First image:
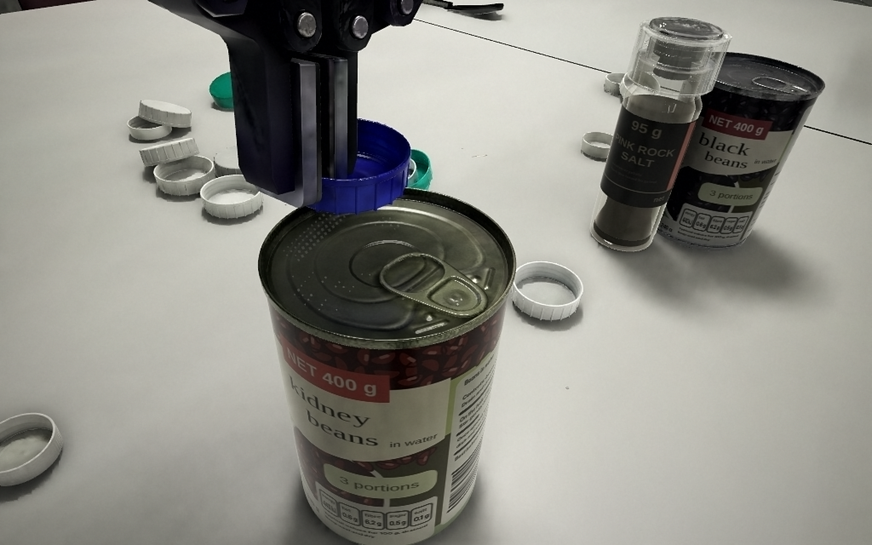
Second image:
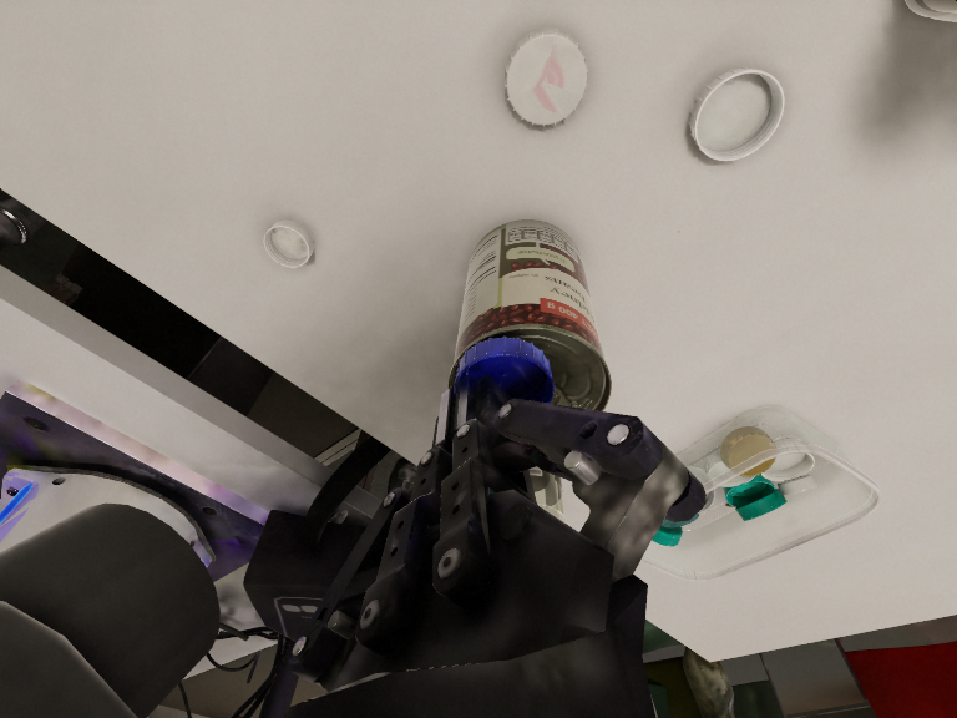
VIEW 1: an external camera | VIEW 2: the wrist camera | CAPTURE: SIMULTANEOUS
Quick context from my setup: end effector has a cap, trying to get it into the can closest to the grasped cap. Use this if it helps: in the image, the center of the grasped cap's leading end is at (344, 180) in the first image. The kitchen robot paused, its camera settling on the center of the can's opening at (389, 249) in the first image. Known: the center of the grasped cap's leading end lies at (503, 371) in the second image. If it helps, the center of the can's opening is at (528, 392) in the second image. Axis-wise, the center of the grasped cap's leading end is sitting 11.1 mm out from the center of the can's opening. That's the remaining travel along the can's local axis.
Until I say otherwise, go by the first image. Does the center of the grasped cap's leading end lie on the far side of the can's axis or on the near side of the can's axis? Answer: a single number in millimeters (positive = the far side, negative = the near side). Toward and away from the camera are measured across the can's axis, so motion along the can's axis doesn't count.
21.8

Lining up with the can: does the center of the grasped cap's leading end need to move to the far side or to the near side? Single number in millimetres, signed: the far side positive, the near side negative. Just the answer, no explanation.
-21.8
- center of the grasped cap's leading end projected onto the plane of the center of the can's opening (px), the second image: (504, 355)

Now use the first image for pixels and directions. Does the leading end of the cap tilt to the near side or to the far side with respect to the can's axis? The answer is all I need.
far side
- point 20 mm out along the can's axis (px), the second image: (529, 425)
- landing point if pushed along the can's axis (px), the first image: (346, 210)
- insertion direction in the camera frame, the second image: [0.06, -0.64, 0.76]

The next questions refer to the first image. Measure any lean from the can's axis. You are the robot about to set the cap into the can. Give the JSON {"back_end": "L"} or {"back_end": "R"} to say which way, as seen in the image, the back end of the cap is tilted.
{"back_end": "R"}
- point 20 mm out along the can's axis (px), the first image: (389, 190)
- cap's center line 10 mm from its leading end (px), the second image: (503, 389)

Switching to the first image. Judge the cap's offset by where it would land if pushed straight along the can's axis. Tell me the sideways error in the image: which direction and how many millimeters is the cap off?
Left, 12.7 mm

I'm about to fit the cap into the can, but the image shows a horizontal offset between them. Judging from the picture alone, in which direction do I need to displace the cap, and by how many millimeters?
Right, 12.7 mm.
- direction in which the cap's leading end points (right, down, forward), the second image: [0.03, -0.66, 0.75]
